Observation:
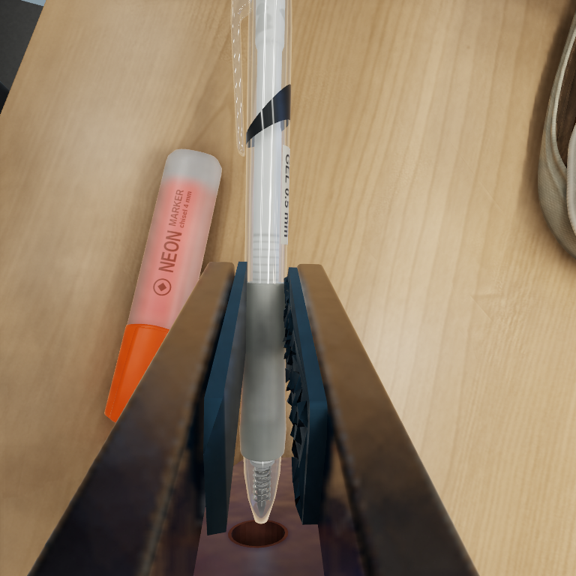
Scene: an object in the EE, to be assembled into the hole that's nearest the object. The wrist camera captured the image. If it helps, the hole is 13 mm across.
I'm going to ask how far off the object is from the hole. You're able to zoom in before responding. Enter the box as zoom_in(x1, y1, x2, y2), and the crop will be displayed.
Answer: zoom_in(120, 326, 370, 576)
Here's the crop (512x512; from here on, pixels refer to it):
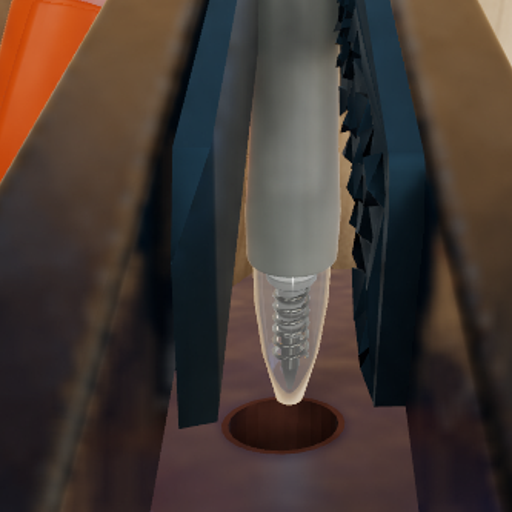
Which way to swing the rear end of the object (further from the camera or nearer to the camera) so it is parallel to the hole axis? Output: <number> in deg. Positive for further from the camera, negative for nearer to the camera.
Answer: 12
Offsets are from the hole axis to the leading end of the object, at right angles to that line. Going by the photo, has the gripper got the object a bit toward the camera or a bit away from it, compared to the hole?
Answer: A bit away from the camera, 2 mm.
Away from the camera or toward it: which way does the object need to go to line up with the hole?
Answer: toward
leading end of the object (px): (289, 396)
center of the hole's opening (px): (283, 423)
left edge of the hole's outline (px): (228, 424)
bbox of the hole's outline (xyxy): [228, 398, 338, 450]
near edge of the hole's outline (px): (282, 450)
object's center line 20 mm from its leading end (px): (291, 236)
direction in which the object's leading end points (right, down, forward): [-0.02, 1.00, 0.07]
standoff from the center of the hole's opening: 2 mm
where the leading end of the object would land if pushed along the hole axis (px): (289, 414)
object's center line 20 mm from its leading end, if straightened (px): (291, 224)
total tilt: 12 deg
